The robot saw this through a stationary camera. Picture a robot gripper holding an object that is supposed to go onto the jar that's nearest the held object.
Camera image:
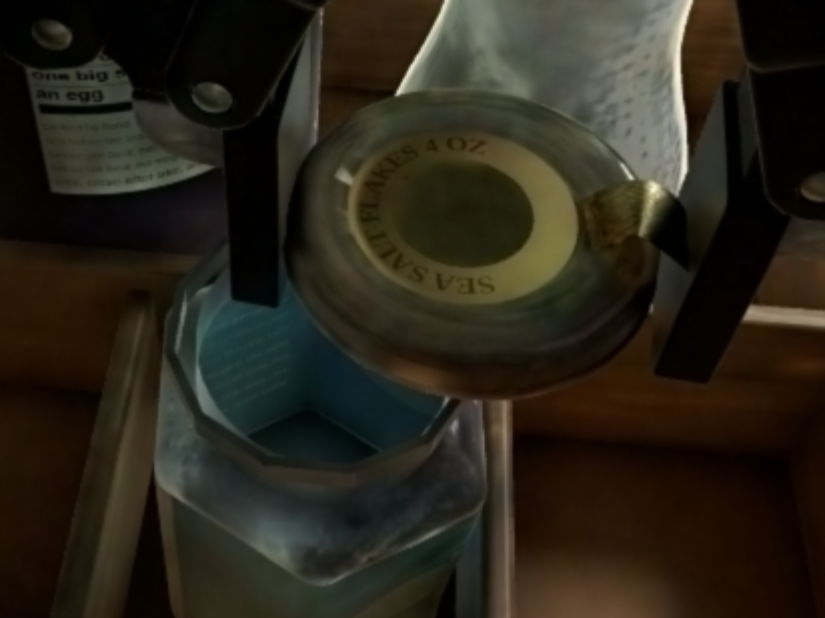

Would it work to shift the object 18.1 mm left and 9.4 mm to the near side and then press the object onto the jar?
Yes. It's already straight, so go ahead.
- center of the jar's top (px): (321, 330)
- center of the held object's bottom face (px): (466, 243)
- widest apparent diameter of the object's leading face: 376 px
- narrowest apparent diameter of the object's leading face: 284 px
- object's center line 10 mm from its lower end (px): (474, 195)
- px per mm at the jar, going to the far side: 6.0
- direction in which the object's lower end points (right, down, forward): [0.02, 0.68, 0.73]
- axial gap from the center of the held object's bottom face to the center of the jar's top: 11.7 mm
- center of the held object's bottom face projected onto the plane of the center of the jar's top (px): (456, 294)
